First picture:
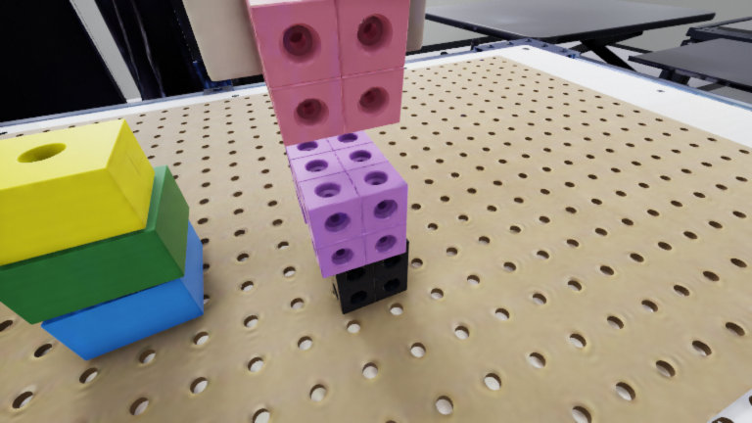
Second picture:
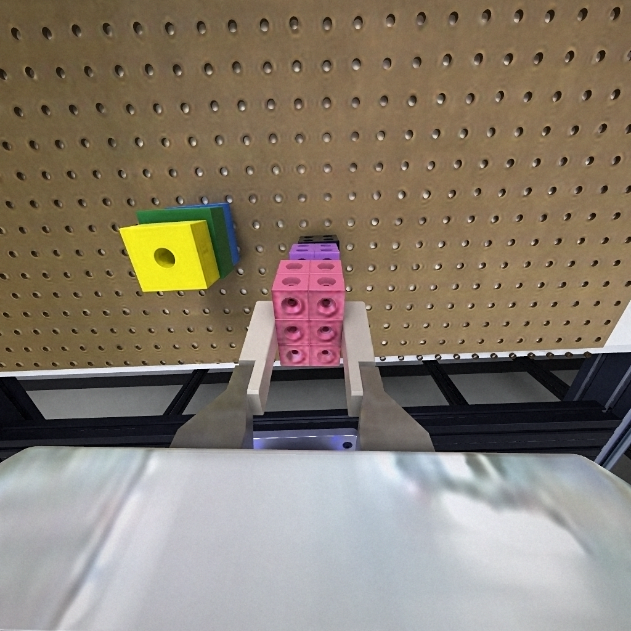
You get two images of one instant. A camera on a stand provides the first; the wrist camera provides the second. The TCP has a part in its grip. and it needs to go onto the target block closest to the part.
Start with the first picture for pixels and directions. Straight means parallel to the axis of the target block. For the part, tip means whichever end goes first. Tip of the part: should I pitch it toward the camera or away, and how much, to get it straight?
Toward, 10.3°

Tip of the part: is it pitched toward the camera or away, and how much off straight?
Away, 10.3°

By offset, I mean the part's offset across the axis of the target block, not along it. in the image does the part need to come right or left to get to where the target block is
right

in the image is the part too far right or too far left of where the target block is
too far left

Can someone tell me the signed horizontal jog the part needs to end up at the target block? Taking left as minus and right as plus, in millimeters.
+2.9 mm

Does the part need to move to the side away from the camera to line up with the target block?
No

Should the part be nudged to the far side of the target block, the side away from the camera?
No
